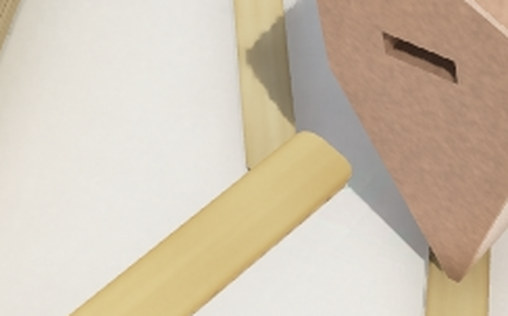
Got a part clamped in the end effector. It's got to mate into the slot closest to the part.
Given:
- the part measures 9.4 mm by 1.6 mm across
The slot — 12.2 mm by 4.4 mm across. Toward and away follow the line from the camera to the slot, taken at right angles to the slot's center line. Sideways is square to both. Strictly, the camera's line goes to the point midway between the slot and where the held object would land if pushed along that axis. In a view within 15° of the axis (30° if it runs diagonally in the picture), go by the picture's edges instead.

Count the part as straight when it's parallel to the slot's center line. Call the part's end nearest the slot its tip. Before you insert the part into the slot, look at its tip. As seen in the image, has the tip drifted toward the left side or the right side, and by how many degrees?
The right side, 6.2 degrees
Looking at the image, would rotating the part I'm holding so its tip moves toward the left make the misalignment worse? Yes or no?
No
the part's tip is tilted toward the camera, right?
no
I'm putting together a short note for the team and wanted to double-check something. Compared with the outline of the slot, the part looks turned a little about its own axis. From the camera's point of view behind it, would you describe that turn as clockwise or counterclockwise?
Clockwise
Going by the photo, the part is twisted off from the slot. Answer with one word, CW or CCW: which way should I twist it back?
CCW
